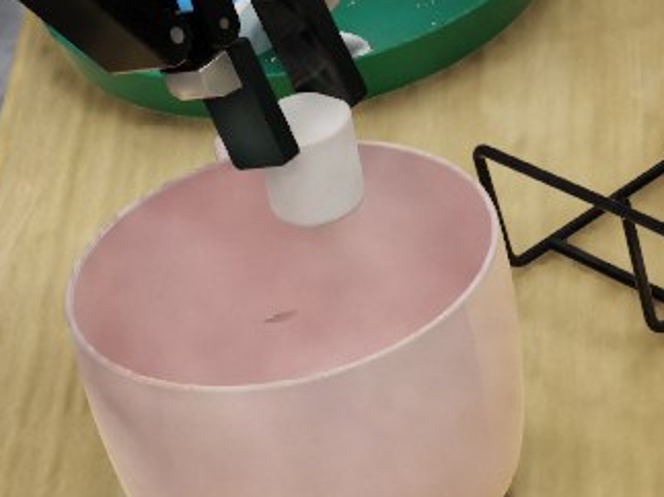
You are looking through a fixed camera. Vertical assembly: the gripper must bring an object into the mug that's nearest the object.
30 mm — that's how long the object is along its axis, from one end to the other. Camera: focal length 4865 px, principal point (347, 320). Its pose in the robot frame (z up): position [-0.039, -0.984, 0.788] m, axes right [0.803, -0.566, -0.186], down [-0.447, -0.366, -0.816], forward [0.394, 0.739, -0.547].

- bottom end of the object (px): (318, 205)
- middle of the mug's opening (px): (283, 271)
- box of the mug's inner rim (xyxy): [76, 154, 495, 397]
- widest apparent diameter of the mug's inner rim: 428 px
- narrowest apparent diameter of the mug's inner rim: 229 px
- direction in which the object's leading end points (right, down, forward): [0.16, 0.83, 0.53]
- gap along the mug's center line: 14.8 mm
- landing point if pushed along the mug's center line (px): (328, 248)
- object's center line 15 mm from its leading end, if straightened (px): (308, 161)
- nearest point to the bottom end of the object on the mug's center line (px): (273, 228)

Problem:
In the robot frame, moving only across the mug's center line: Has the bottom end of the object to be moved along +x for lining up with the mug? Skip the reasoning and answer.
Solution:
no

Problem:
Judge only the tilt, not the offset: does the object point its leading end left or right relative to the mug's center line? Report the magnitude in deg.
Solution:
2° left

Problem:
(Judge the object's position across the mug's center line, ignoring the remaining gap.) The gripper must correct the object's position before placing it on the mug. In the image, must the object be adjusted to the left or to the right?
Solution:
To the left

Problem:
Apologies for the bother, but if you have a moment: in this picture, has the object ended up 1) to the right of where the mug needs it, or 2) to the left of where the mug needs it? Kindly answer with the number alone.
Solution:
1

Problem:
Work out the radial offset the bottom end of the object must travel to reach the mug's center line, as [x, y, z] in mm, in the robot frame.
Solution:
[-15.4, 0.4, 0.0]

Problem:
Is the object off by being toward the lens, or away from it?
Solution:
Away from the lens, 6.8 mm.
